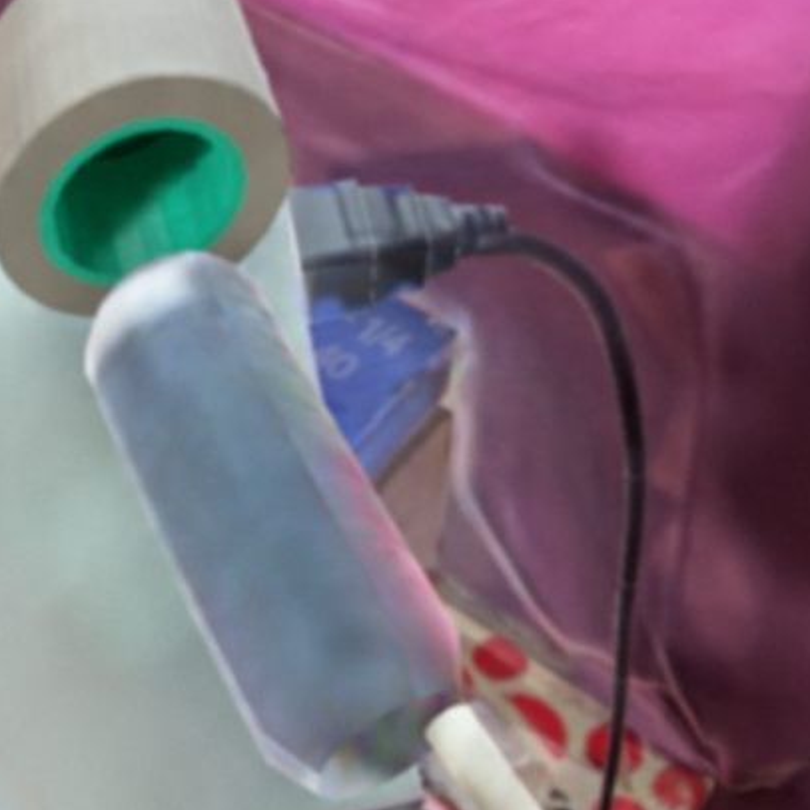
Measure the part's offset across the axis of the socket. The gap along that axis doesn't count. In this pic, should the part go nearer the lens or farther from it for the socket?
Nearer
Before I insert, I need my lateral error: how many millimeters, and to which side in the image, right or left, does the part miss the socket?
0.9 mm, left
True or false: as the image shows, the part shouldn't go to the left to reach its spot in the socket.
True
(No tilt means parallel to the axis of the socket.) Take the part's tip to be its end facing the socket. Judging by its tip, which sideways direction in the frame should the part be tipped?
Right
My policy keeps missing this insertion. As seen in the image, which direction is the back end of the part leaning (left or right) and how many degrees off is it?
Right, 8 degrees
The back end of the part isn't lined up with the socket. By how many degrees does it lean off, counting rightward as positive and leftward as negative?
+8°
